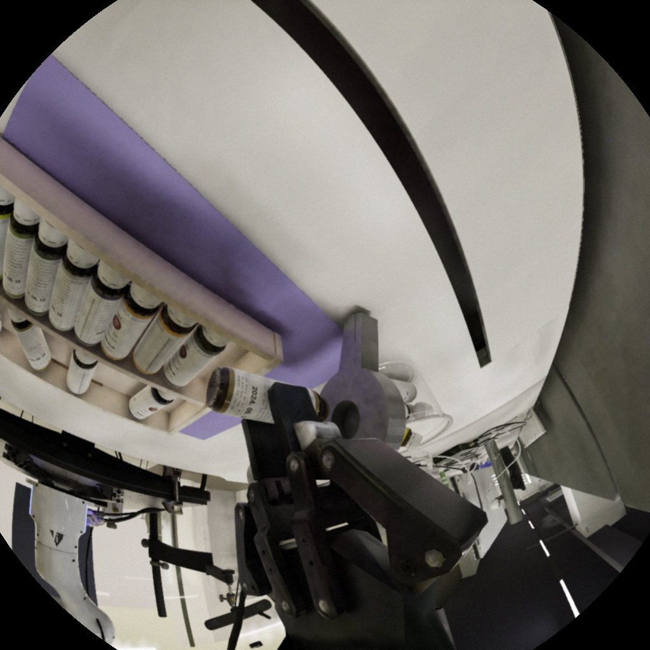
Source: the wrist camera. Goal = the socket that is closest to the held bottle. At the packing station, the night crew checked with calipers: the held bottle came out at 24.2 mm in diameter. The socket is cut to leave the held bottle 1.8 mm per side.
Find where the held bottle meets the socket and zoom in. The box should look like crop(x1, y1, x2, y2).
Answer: crop(160, 250, 380, 470)
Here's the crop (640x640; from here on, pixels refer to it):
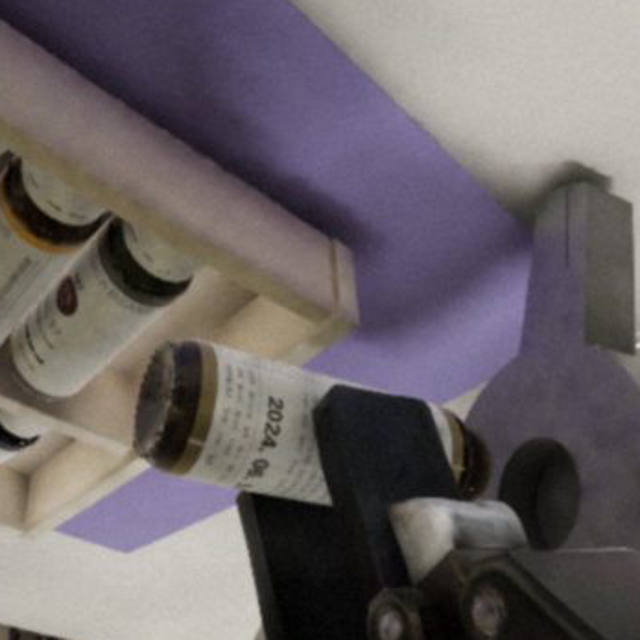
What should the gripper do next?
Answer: Swing the held bottle's tail end 4° farther from the camera, pivoting on its leading end. Move the held bottle 4.6 mm down in the image and 4.4 mm closer to the camera. Then guide it straight in.
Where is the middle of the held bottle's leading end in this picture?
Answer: (464, 468)
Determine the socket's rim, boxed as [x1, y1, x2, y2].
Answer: [497, 437, 580, 558]
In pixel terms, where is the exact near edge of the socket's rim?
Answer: (579, 502)
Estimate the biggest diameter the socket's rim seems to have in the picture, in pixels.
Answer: 122
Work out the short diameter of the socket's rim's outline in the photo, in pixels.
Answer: 82
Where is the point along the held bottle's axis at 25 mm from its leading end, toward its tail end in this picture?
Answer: (369, 450)
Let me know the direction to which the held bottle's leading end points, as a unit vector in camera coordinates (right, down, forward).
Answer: [0.74, 0.33, 0.58]
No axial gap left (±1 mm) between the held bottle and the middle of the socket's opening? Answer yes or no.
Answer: no
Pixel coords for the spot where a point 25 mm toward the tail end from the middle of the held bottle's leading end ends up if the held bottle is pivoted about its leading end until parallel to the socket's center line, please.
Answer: (363, 453)
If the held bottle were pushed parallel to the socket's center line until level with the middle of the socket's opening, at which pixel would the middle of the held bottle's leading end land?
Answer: (526, 476)
